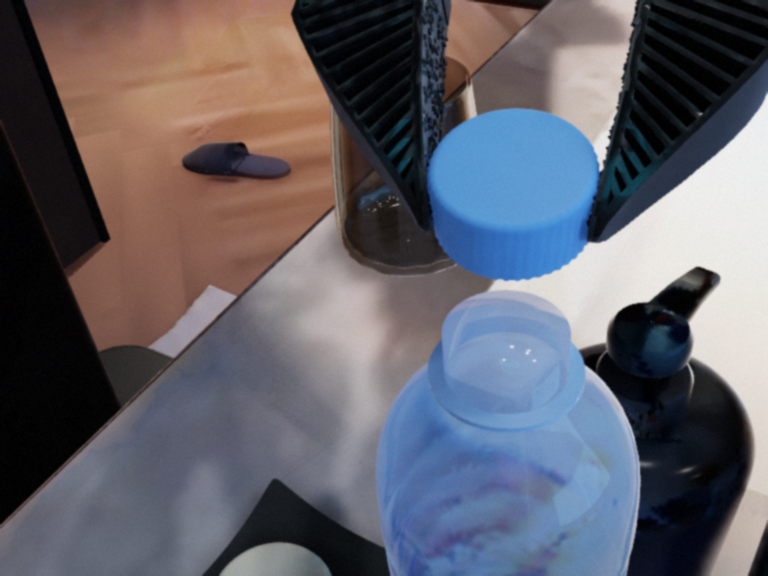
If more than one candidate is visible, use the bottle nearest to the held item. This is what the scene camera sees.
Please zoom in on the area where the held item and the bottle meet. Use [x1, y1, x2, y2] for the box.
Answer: [290, 50, 700, 460]
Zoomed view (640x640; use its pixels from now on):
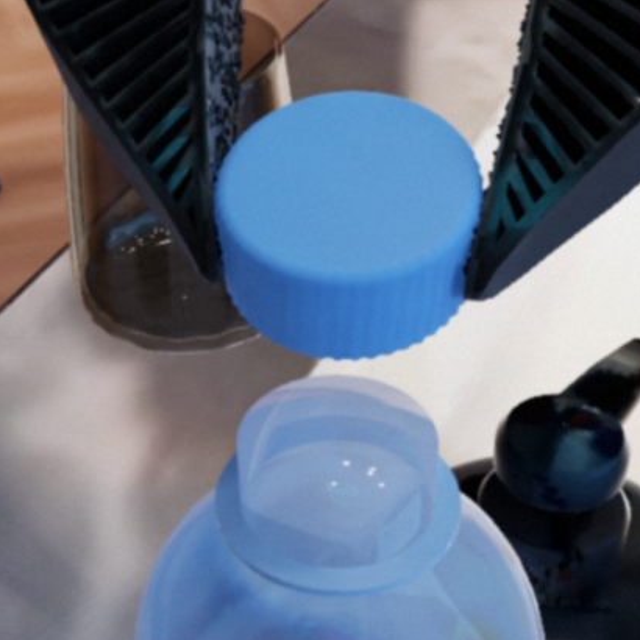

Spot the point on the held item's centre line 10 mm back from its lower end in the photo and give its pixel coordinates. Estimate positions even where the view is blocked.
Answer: [346, 202]

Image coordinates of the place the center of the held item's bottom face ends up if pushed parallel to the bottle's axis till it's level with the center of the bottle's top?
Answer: [347, 393]

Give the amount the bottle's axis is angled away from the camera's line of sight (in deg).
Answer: 47

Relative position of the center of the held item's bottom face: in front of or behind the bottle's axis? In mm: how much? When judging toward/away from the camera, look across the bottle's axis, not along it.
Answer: 8.7 mm behind

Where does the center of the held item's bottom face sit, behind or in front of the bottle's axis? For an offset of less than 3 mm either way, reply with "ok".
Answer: behind

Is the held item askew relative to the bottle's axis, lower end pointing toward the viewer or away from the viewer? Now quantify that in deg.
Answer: 15 degrees away

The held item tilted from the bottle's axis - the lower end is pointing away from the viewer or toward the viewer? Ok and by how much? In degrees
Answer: 15 degrees away

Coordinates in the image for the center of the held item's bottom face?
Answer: [348, 259]

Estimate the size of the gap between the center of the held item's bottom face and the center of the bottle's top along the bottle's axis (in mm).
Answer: 21.6
